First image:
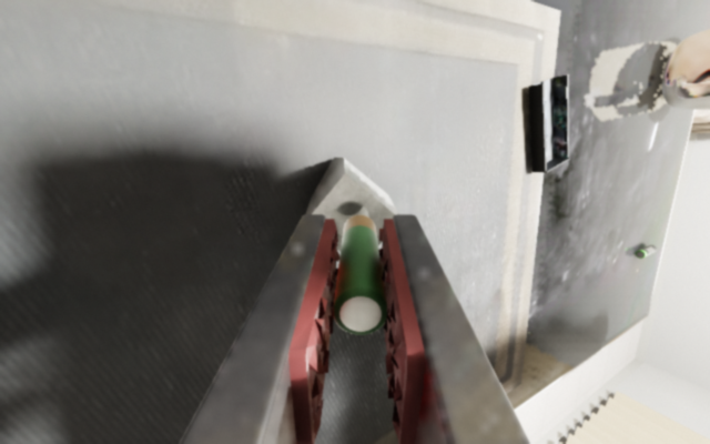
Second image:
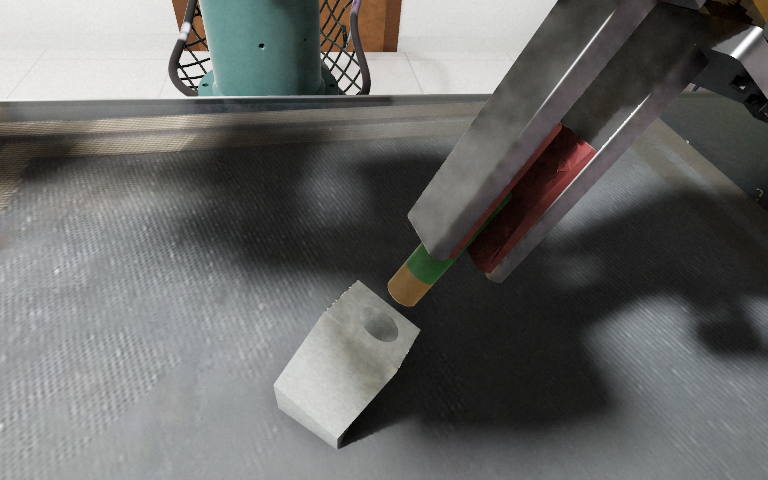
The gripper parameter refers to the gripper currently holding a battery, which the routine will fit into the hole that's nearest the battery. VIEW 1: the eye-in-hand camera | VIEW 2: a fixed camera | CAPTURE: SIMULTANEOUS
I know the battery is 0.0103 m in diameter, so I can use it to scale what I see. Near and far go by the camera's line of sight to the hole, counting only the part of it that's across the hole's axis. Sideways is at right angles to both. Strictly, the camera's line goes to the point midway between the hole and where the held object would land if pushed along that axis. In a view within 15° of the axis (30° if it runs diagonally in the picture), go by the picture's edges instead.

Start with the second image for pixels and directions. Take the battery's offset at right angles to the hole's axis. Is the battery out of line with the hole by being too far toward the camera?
Yes
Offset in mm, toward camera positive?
3 mm
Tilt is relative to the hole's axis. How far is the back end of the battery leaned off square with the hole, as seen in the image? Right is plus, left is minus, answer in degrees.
2°
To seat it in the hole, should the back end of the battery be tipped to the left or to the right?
left
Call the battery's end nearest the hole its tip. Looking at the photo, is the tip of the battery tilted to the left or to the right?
To the left.
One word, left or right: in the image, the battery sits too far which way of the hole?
left
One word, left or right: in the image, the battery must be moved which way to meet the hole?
right
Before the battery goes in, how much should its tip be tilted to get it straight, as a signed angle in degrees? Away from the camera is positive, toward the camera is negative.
+2°
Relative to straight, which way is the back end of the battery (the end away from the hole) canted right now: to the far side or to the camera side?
Far side
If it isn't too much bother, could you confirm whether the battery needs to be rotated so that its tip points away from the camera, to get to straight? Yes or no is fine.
Yes
